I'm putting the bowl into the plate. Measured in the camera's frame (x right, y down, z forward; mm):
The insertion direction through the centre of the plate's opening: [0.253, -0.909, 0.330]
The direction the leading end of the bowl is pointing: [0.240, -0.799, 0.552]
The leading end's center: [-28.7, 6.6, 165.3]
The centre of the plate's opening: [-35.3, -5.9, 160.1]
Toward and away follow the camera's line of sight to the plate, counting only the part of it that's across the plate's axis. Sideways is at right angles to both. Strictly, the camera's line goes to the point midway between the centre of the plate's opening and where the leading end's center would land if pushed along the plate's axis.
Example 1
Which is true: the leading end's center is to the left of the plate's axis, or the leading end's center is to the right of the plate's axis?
Right
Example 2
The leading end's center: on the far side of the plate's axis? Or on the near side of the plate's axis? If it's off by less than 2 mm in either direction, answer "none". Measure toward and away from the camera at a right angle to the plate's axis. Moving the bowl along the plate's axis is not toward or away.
Far side
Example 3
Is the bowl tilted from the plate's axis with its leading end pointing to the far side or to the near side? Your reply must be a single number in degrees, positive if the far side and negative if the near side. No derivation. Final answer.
14
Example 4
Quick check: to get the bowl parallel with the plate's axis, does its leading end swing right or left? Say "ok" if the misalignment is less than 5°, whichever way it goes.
ok
